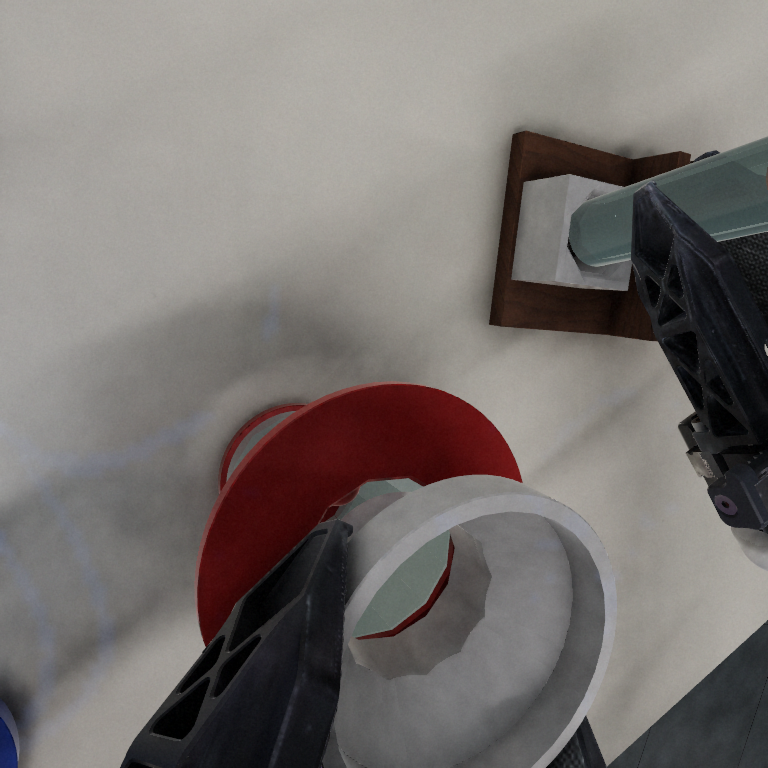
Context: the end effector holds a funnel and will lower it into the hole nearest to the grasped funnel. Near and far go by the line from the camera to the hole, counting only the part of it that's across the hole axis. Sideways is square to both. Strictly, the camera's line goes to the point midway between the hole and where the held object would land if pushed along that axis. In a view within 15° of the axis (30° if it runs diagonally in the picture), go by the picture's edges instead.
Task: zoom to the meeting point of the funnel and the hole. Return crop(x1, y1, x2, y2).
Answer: crop(220, 398, 590, 768)
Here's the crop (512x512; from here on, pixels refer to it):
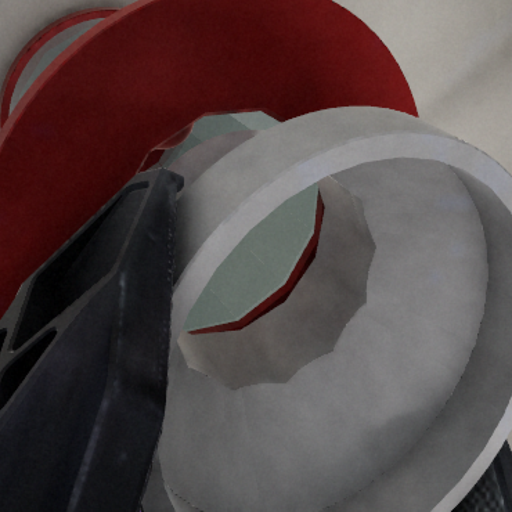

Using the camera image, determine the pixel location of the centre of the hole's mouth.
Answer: (226,228)

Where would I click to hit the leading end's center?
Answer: (233,235)

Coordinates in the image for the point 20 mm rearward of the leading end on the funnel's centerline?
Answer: (292,295)

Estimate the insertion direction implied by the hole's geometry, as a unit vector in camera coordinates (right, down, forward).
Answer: [-0.45, -0.18, 0.87]

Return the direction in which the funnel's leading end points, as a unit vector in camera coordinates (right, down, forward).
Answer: [-0.43, -0.17, 0.89]

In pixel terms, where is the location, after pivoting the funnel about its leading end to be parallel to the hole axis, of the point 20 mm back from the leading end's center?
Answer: (295,295)

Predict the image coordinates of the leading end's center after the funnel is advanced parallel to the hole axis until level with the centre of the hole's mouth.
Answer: (214,217)

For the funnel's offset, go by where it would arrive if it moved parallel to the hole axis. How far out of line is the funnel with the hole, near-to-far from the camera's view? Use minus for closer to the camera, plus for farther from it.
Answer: -3.7 mm

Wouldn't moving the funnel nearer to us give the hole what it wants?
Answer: No
